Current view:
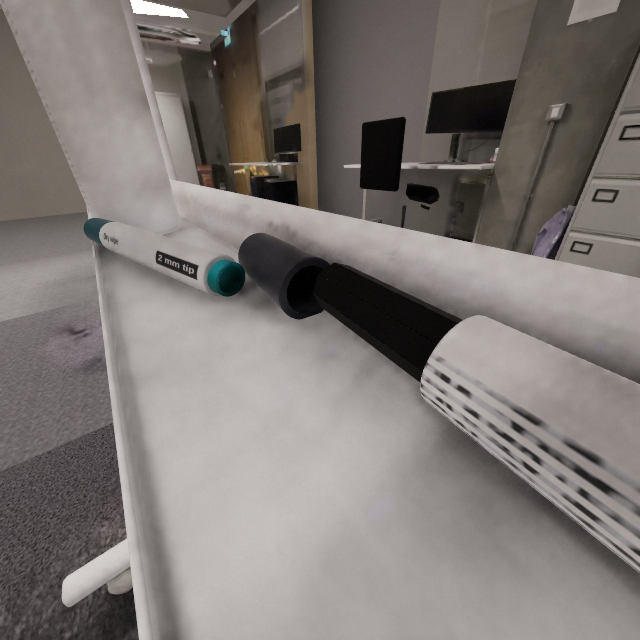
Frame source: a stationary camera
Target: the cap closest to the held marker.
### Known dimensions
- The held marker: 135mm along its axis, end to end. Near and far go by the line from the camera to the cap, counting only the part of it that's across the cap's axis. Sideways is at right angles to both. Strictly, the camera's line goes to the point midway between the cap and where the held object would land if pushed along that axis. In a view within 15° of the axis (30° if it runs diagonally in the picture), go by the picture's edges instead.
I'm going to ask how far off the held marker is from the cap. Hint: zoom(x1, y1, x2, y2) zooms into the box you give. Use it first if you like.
zoom(250, 190, 480, 420)
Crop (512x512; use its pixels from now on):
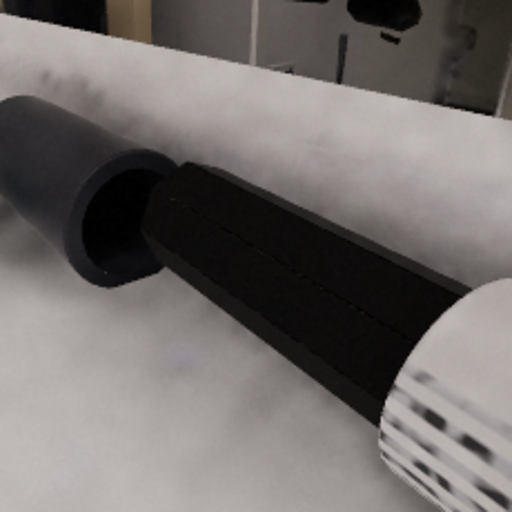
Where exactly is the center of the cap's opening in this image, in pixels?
(131, 222)
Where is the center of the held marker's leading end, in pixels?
(188, 214)
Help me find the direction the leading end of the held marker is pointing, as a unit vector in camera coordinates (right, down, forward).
[-0.51, -0.43, 0.74]
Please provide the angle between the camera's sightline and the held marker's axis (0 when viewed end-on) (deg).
40°
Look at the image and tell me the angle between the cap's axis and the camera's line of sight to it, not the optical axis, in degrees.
37°
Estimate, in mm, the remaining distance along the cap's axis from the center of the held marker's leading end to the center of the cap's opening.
8.4 mm
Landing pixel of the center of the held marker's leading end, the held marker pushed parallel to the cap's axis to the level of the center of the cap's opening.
(153, 193)
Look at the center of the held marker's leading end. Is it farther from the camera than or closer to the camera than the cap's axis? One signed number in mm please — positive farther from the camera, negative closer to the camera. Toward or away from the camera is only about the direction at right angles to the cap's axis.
0.5
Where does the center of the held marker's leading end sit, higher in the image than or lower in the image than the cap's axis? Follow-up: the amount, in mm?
Higher, 4.9 mm
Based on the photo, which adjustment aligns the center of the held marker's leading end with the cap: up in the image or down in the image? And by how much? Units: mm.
Down, 4.9 mm
